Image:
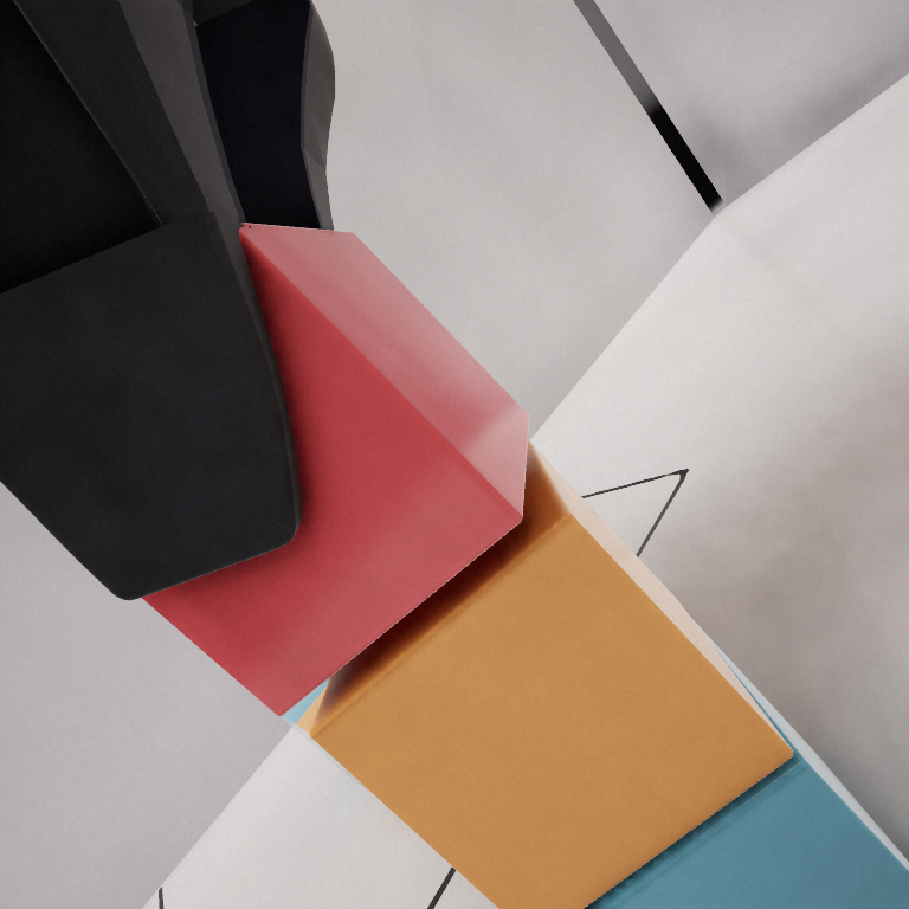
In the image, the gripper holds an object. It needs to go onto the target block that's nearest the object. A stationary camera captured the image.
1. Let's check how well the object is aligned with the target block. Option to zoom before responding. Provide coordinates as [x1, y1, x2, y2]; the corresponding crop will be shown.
[180, 300, 690, 810]
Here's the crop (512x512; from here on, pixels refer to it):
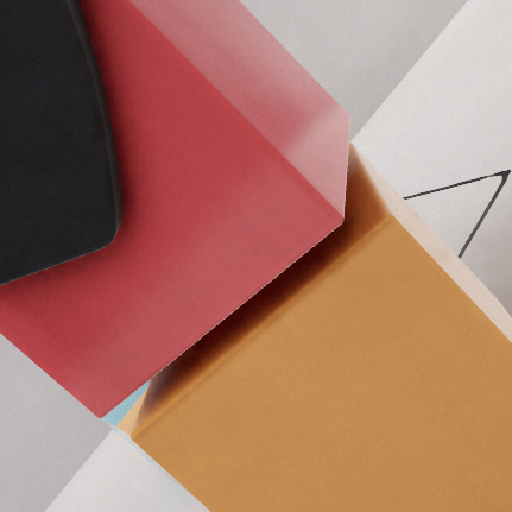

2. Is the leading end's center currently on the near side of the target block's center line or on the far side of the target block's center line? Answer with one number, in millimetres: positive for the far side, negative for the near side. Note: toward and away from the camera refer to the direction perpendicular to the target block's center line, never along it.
-0.2

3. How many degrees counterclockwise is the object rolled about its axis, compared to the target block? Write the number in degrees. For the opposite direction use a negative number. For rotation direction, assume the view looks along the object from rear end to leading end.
-10

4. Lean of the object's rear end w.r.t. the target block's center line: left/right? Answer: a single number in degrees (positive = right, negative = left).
-1

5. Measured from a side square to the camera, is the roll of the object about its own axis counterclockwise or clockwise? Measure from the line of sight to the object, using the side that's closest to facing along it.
clockwise

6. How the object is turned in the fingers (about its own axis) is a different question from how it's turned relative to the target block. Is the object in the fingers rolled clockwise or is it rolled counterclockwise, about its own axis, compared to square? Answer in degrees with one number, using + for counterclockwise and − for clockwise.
-9

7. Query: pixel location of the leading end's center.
[244, 248]

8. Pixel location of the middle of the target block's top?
[258, 262]

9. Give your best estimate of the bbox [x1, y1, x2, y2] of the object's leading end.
[98, 117, 352, 423]

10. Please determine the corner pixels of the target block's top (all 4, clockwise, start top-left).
[181, 290], [350, 139], [391, 212], [123, 442]

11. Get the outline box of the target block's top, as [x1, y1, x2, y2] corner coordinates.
[123, 139, 391, 442]

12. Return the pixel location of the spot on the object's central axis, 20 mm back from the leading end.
[140, 147]

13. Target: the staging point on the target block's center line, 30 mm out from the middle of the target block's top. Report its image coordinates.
[104, 107]

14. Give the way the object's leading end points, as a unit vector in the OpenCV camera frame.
[0.70, 0.70, 0.14]

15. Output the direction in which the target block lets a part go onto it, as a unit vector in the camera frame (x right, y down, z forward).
[0.68, 0.72, 0.15]

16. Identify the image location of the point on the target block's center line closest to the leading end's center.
[244, 247]
